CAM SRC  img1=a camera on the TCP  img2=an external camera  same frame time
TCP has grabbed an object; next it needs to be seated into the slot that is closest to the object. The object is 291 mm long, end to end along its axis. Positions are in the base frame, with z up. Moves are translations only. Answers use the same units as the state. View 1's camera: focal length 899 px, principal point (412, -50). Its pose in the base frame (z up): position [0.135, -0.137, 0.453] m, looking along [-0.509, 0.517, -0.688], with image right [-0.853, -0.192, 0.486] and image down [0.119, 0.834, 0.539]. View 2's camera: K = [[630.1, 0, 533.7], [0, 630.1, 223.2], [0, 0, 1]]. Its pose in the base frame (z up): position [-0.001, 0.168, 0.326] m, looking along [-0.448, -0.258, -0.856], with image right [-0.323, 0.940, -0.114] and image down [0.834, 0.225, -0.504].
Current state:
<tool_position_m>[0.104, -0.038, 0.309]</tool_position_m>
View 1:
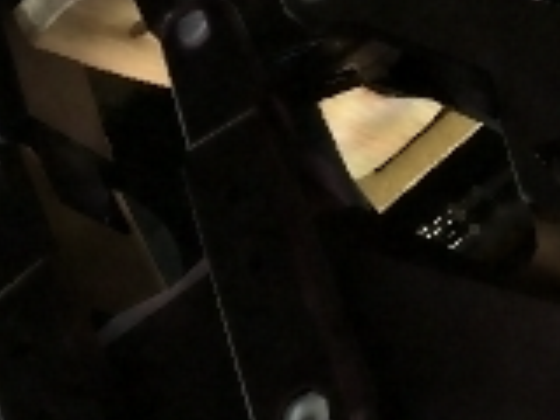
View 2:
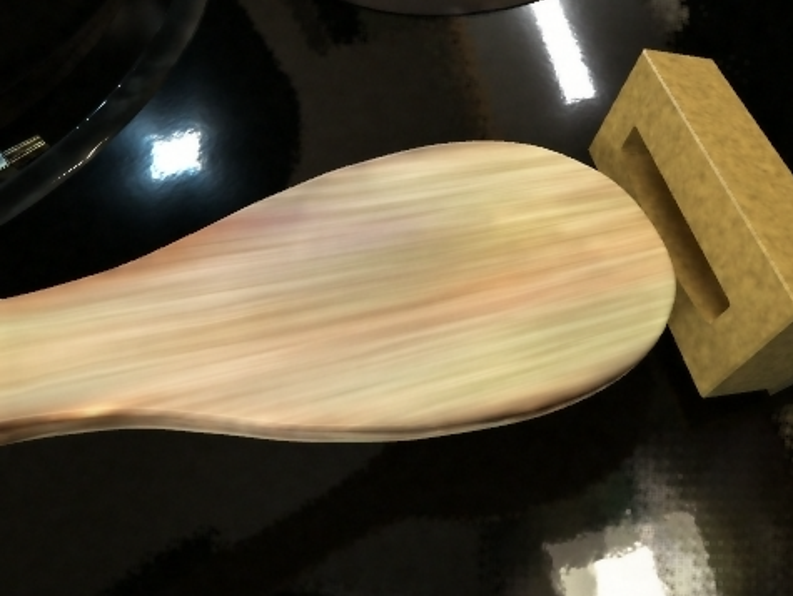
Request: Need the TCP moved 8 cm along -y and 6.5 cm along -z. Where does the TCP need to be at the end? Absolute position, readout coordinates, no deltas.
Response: [0.104, -0.118, 0.244]

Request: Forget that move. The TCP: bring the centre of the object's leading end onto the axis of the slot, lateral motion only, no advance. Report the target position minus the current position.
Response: [-0.003, -0.004, -0.002]
